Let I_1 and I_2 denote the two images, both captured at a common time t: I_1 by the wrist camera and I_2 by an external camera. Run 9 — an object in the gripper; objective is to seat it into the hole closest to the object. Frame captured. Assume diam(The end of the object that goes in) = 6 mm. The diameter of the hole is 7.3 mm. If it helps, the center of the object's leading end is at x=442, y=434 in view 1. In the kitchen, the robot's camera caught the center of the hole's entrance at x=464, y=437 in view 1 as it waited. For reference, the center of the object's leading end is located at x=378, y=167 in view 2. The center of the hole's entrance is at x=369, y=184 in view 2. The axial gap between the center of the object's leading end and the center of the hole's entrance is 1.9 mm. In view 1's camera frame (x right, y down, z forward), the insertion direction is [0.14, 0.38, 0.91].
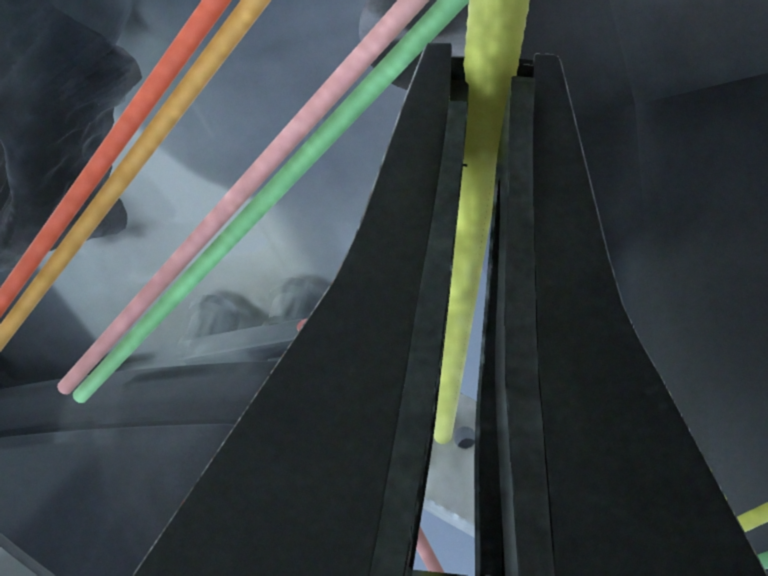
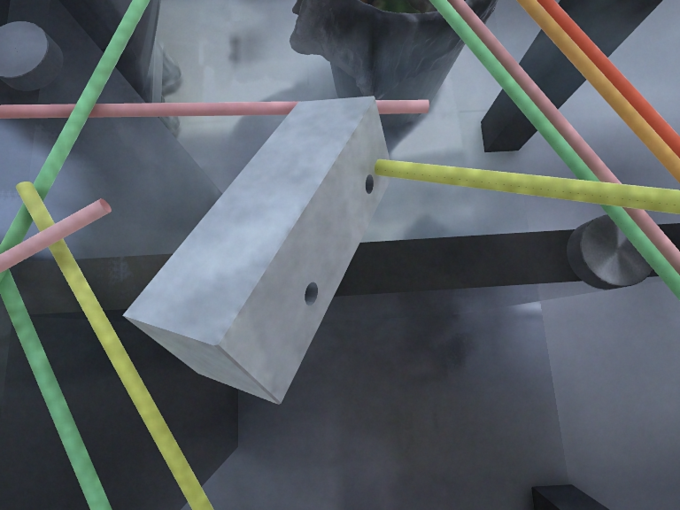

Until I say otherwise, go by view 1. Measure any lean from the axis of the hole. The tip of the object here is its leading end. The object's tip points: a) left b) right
a

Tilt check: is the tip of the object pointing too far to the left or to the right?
left

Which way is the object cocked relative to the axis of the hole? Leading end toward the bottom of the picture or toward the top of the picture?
up

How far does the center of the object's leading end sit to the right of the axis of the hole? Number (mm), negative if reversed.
-7

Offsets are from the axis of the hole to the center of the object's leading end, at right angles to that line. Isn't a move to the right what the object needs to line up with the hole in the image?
Yes
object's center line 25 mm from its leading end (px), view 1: x=444, y=418
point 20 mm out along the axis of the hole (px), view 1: x=460, y=421
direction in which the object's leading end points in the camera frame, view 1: [0.03, 0.34, 0.94]
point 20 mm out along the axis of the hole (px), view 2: x=422, y=186
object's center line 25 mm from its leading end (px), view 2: x=443, y=174
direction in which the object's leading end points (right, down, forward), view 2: [-0.83, -0.22, 0.51]
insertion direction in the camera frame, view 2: [-0.88, -0.12, 0.47]
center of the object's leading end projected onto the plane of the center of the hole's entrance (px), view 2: x=373, y=167
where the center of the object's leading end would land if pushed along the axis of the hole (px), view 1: x=443, y=436
